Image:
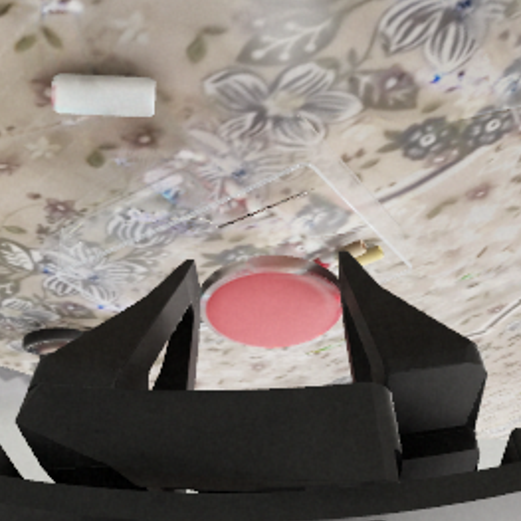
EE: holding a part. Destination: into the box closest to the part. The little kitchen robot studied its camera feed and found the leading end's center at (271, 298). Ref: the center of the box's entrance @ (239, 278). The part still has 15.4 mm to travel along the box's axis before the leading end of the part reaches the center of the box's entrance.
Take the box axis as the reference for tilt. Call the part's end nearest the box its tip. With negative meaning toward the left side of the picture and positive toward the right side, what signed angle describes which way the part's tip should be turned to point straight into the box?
-4°

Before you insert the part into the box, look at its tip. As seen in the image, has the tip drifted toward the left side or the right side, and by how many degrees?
The right side, 4 degrees

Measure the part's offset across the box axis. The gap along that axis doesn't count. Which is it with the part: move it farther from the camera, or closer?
Move it farther from the camera, 11.9 mm.

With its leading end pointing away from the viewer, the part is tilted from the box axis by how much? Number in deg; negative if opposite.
9

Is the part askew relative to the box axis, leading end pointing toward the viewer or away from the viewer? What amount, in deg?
away, 9 degrees
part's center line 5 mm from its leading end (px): (271, 310)
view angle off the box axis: 61 degrees
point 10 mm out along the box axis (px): (241, 302)
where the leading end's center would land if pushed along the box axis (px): (266, 259)
